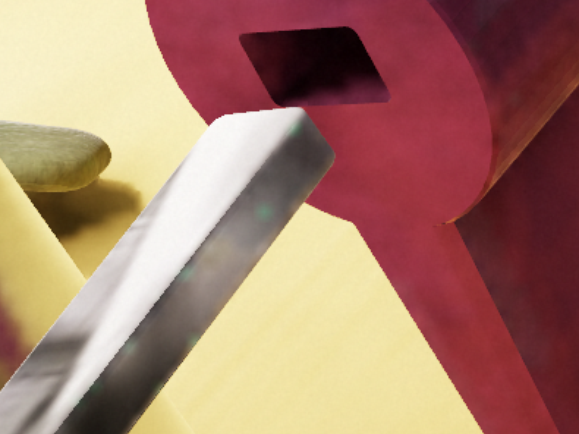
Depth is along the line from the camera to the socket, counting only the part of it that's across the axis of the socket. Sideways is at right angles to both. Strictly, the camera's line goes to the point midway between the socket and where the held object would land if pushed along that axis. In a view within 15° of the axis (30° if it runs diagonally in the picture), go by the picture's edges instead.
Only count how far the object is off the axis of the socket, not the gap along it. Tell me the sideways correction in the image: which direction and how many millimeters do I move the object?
Left, 2 mm

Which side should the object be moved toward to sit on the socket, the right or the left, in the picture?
left

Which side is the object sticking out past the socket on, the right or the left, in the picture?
right

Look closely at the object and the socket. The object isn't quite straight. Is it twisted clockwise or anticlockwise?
anticlockwise

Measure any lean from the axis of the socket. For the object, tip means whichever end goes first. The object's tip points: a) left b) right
a

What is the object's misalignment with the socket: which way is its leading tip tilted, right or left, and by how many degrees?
Left, 4 degrees
